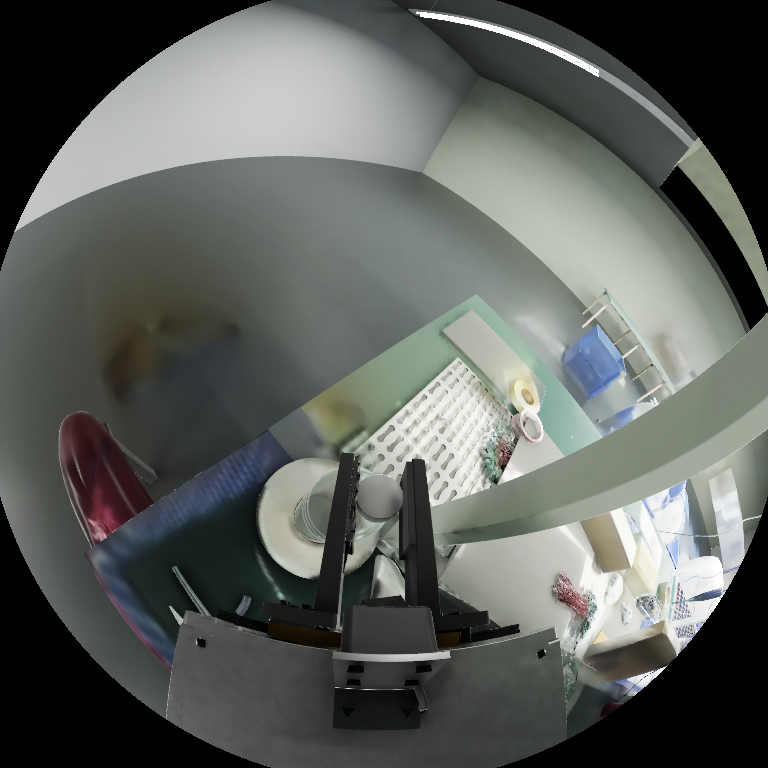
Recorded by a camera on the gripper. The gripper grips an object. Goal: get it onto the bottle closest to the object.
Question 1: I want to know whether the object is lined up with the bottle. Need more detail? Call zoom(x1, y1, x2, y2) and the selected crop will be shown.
zoom(320, 420, 440, 540)
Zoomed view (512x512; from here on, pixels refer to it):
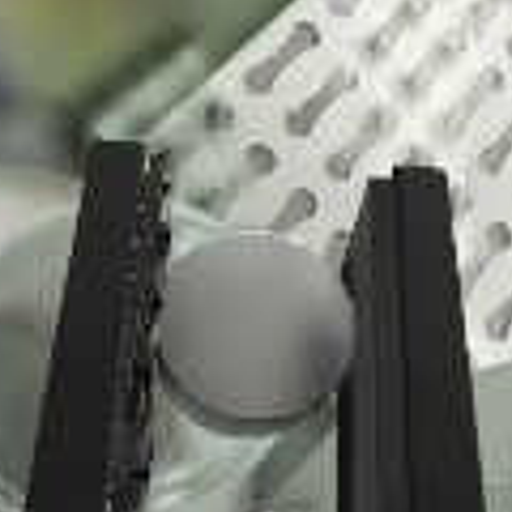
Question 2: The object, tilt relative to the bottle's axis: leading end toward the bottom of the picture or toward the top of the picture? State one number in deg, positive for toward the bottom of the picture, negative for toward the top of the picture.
10
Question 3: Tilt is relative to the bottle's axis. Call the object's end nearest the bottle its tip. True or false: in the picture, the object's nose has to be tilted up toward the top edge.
True
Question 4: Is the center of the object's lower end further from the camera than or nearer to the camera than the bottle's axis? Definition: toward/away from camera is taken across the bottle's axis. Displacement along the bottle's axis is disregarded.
nearer
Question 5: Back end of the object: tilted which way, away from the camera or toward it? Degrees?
Toward the camera, 13°
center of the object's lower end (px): (245, 348)
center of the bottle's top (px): (250, 298)
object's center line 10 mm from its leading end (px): (253, 331)
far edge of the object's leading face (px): (326, 306)
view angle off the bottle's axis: 25 degrees
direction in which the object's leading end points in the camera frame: [-0.11, 0.60, 0.79]
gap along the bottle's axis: 7.2 mm
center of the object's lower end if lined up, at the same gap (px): (269, 288)
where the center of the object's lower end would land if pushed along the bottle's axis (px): (226, 356)
